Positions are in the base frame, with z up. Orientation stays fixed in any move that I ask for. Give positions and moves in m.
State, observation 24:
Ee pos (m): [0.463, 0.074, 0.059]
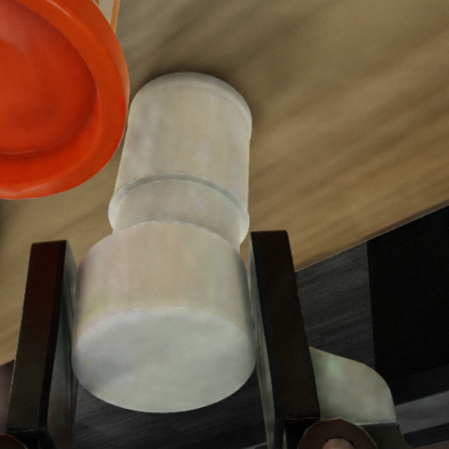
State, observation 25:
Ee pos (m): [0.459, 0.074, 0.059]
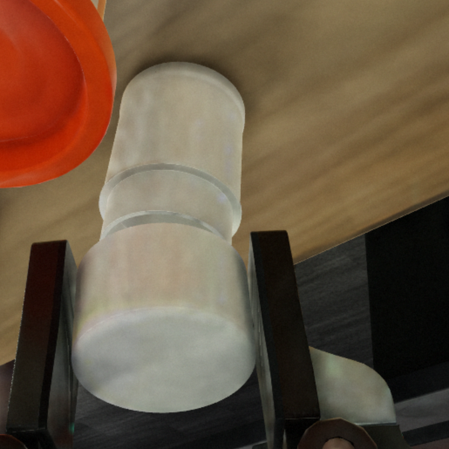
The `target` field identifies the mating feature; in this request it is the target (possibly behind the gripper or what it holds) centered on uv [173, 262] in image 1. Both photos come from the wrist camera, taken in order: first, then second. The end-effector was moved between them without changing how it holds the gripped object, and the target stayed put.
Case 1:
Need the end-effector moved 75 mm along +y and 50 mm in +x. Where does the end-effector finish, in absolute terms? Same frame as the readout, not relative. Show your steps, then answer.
Now at [0.459, 0.074, 0.059]
Move by [0.050, 0.075, 0.000]
x: 0.459 + 0.050 = 0.509
y: 0.074 + 0.075 = 0.149
z: 0.059 + 0.000 = 0.059
=> [0.509, 0.149, 0.059]
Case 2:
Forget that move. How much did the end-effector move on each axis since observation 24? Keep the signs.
[-0.004, 0.000, 0.000]
